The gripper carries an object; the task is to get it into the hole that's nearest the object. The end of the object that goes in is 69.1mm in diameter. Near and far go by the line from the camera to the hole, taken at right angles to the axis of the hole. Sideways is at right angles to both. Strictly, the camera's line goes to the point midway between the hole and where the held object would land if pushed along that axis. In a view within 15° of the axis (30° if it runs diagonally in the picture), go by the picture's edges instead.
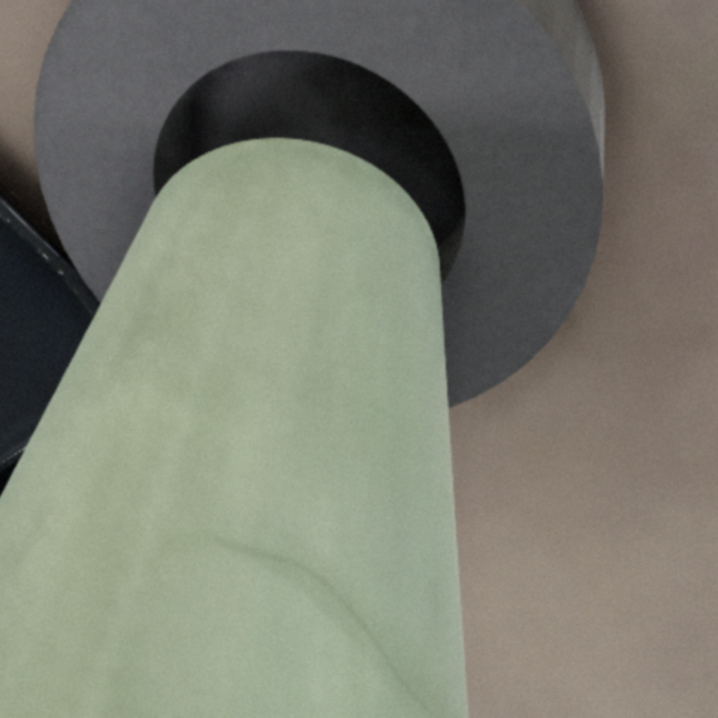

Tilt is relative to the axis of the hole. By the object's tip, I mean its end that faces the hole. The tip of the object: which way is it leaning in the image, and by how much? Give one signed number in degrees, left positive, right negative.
8.5°

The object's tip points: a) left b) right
a

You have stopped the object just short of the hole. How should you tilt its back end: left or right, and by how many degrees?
Left, 8.5°

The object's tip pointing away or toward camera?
toward

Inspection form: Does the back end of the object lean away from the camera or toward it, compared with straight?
The back end leans 3.5° away from the camera.

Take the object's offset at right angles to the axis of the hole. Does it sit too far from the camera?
Yes.

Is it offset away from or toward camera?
Away

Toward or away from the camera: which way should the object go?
Toward the camera
